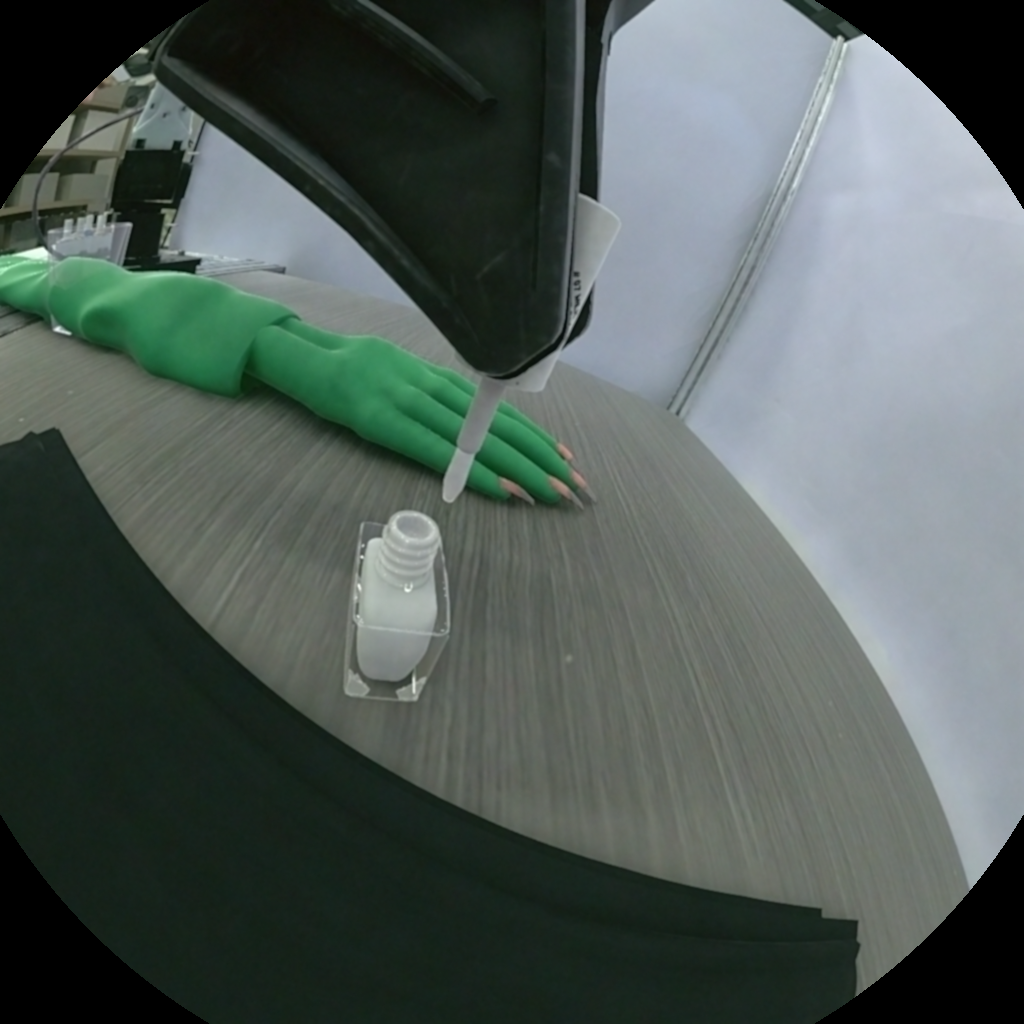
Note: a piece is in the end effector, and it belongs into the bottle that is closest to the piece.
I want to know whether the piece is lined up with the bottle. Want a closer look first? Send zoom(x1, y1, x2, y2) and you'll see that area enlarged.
zoom(340, 350, 560, 570)
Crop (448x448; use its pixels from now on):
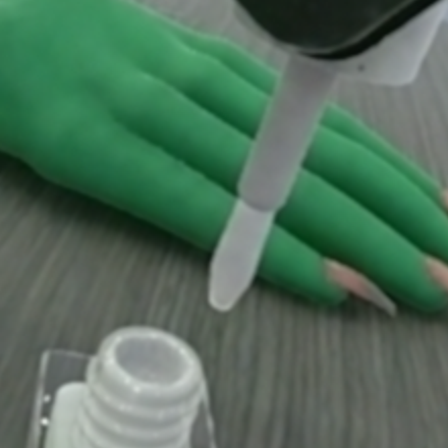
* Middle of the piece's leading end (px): (219, 302)
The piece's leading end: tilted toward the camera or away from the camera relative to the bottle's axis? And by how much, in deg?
1° away
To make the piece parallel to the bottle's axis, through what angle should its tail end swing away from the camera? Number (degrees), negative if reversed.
1
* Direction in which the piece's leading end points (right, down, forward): [-0.38, 0.76, 0.52]
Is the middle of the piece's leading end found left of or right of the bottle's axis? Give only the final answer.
Right
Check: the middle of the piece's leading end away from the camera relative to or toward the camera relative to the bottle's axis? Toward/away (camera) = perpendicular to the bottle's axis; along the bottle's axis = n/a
Away
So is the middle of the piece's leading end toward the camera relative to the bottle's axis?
No
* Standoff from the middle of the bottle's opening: 7 mm
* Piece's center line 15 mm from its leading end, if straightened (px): (270, 165)
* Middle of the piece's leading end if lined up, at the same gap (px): (170, 300)
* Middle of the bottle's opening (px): (152, 358)
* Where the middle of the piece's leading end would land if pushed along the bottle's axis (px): (200, 357)
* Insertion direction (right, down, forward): [-0.37, 0.78, 0.51]
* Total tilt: 1°
